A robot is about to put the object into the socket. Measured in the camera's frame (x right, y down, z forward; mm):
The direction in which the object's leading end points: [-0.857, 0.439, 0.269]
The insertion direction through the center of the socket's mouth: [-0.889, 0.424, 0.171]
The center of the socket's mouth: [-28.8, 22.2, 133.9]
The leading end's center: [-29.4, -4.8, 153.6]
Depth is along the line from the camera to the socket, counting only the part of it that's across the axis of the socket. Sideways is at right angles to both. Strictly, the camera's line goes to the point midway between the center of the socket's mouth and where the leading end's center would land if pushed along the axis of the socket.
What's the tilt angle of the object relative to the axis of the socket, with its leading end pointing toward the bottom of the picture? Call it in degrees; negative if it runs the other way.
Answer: 2
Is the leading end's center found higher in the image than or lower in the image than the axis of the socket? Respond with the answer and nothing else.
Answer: higher
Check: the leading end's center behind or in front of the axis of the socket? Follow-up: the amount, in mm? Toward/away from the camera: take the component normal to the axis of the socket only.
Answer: behind, 22 mm
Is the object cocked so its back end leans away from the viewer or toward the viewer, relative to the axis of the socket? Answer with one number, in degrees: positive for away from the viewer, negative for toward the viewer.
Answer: -6
